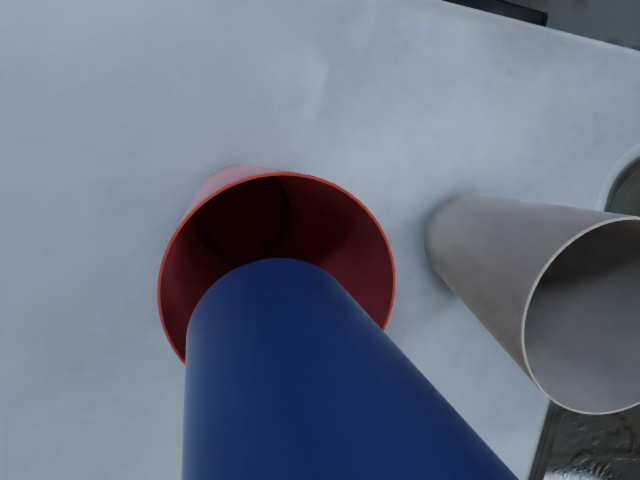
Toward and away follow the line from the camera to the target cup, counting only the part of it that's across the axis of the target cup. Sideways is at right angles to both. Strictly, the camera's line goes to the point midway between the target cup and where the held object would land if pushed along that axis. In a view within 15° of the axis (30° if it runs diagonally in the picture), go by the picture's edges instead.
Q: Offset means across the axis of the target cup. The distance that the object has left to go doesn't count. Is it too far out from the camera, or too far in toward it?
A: Too far out from the camera, 6.9 mm.
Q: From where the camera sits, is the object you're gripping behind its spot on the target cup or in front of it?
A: Behind
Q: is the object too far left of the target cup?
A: yes
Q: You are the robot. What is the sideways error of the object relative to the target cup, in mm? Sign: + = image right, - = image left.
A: -9.0 mm
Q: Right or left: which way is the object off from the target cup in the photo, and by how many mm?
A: Left, 9.0 mm
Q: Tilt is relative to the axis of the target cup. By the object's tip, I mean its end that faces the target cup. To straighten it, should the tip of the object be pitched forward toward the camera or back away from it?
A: The tip should be pitched back away from the camera.
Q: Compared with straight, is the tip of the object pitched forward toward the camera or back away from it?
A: The tip is pitched forward toward the camera.
